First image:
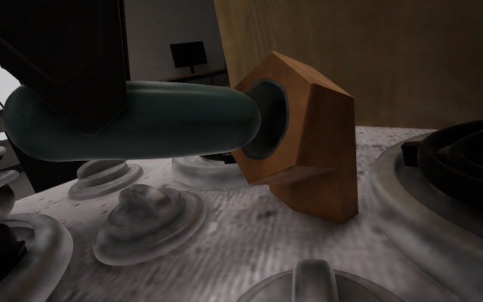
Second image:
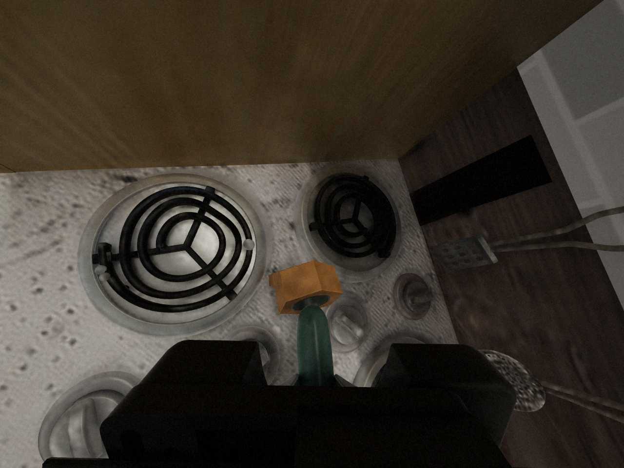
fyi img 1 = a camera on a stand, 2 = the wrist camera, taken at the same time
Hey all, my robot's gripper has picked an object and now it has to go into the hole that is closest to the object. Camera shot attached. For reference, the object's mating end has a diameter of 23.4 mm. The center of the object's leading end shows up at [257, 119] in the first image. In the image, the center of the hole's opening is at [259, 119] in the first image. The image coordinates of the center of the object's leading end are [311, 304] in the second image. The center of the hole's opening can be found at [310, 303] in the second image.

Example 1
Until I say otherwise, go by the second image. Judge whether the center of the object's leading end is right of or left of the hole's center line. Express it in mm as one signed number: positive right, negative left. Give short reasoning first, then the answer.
Leading end at [311, 304], hole at [310, 303]
Gap along the axis ≈ 0.9 mm
Pushed straight in, it lands at [310, 303]
Its miss has a component of 0.1 px left
Scale that way ≈ 1.33 px/mm
Offset = 0.1 / 1.33 = 0.1 mm
So: -0.1
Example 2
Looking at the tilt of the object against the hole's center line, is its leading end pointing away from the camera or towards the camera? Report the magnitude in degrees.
towards, 6°
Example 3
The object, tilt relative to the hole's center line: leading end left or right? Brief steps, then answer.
Leading end at [311, 304]
30 mm back along its center line: [314, 350]
If it were straight, that would be at [322, 348]
The difference has a component of 7.9 px left
At about 1.47 px/mm, that's 7.9 / 1.47 = 5.4 mm
Its back end leans asin(5.4 / 30) = 10° that way, so its leading end points right
So: right
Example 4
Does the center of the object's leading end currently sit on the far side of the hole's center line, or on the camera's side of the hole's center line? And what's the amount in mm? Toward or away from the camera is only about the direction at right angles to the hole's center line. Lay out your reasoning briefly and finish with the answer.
The second image: leading end at [311, 304], hole at [310, 303]
The first image: leading end at [257, 119], hole at [259, 119]
Let g be the gap along the axis, d the offset away from the second image's camera, and s the offset to the right in the second image
s ≈ -0.1 mm
In the second image it looks 0.9 mm out along the axis: 0.96 g + 0.27 d = 0.9
In the first image it looks 0.2 mm across the axis (down is positive): 0.92 d - 0.4 s = 0.2
Solving: g = 0.9 mm, d = 0.2 mm
So: far side, 0.2 mm
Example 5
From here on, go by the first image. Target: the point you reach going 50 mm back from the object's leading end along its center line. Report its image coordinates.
[107, 119]
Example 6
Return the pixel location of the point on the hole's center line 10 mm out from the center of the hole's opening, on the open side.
[237, 115]
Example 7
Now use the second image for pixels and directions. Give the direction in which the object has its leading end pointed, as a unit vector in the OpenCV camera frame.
[-0.08, -0.88, 0.46]
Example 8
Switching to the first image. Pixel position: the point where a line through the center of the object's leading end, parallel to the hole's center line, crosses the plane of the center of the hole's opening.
[259, 119]
